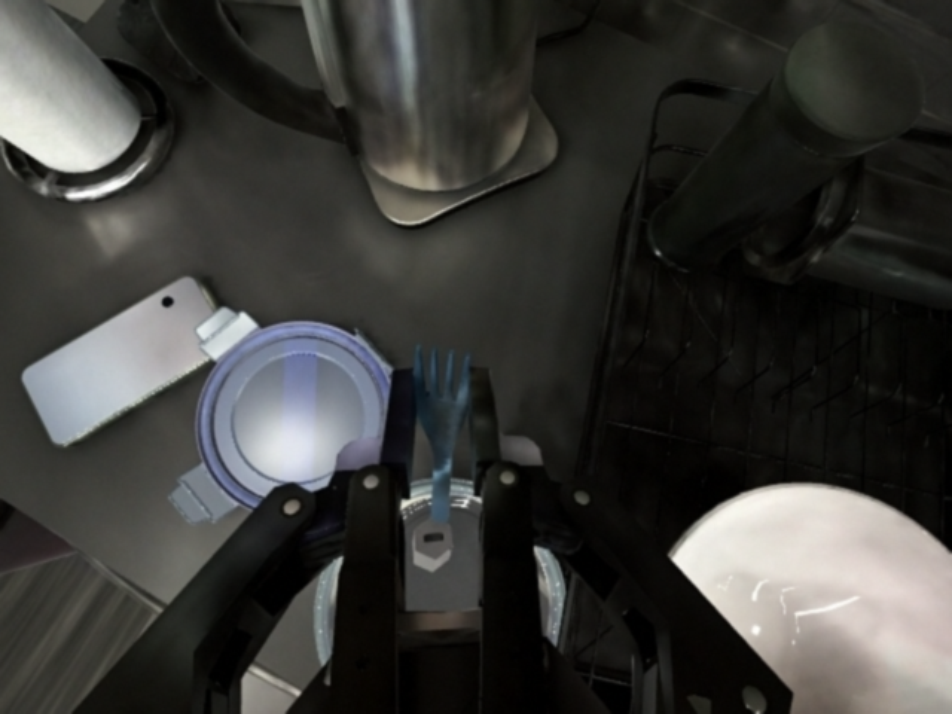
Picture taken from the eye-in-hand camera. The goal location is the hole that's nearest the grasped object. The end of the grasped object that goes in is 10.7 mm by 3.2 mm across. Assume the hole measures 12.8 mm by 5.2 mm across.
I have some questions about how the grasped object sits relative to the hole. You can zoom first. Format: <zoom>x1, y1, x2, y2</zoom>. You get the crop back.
<zoom>350, 430, 500, 580</zoom>
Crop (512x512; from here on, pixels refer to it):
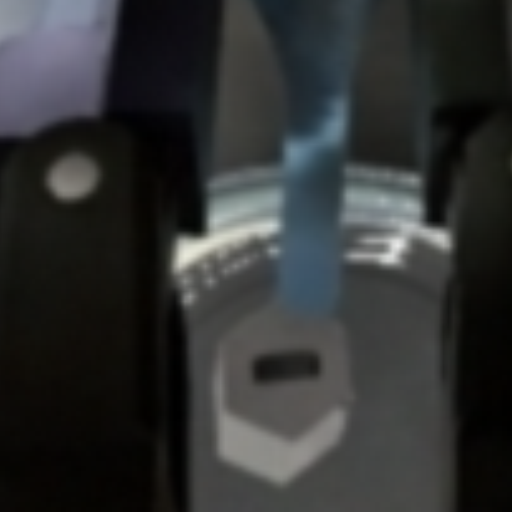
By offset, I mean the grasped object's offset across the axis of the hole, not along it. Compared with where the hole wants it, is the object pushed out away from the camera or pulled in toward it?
Pushed out
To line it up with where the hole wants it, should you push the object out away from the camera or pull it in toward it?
Pull in
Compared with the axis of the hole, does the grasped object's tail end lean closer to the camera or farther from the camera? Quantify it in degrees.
Closer, 2°
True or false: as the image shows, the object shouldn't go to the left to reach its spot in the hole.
False
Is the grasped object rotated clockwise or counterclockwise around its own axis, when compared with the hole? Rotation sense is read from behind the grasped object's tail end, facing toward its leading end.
Clockwise
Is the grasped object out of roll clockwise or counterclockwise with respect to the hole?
Clockwise
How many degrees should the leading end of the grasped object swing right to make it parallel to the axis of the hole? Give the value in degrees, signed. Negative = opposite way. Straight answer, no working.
-4
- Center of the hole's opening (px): (286, 366)
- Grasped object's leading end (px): (308, 309)
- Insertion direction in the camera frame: [-0.14, 0.61, 0.78]
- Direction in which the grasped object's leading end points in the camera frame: [-0.07, 0.60, 0.79]
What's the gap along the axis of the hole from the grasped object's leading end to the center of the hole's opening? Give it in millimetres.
Can't tell exactly at this size: roughly 9 to 41 mm. A closer look would help.
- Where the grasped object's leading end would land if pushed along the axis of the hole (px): (298, 349)
